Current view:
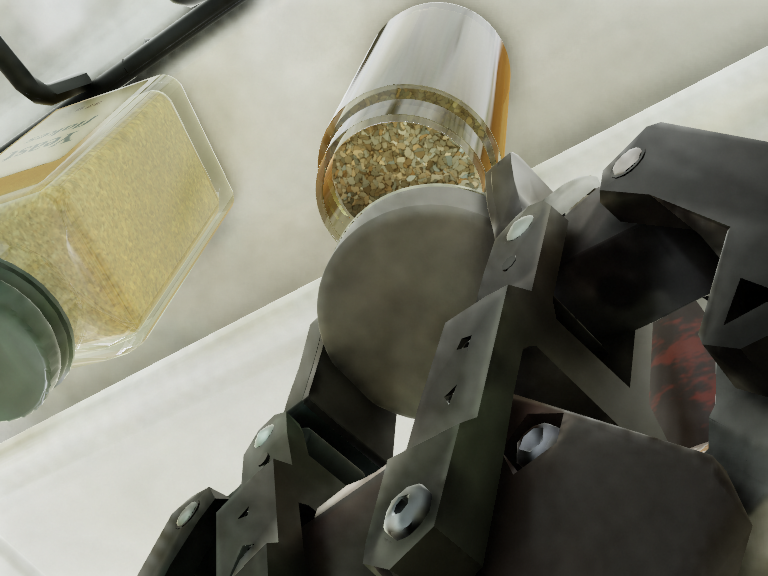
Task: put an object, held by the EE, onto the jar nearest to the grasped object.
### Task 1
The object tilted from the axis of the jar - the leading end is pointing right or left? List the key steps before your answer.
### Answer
Leading end at [439, 292]
10 mm back along its center line: [434, 313]
If it were straight, that would be at [435, 320]
The difference has a component of 1.7 px left
At about 5.28 px/mm, that's 1.7 / 5.28 = 0.3 mm
Its tail end leans asin(0.3 / 10) = 2° that way, so its leading end points right
Answer: Right
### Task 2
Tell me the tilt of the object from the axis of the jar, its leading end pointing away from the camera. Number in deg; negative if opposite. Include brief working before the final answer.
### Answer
If it were straight, the object would be seen about 33° from end-on
It's seen about 24° from end-on
Its tail end leans 33 - 24 = 9° towards the camera, so its leading end points away from the camera
Answer: 9
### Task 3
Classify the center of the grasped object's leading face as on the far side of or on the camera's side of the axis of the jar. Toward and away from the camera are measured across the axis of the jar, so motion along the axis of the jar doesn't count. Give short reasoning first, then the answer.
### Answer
Leading end at [439, 292], jar at [401, 198]
Gap along the axis ≈ 25.4 mm
Pushed straight on, it lands at [450, 231]
Its miss has a component of 21.2 px away from the camera
Scale that way ≈ 3.99 px/mm
Offset = 21.2 / 3.99 = 5.3 mm
Answer: Far side
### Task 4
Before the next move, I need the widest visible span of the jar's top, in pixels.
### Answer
178 px
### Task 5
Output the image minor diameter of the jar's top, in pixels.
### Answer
157 px
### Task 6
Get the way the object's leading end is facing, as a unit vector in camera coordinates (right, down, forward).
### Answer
[0.15, -0.39, 0.91]
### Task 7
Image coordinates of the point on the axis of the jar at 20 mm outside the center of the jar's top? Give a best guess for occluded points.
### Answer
[389, 242]
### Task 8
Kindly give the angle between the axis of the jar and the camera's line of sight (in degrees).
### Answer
27 degrees
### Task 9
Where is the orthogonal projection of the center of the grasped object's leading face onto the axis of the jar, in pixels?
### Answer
[385, 256]
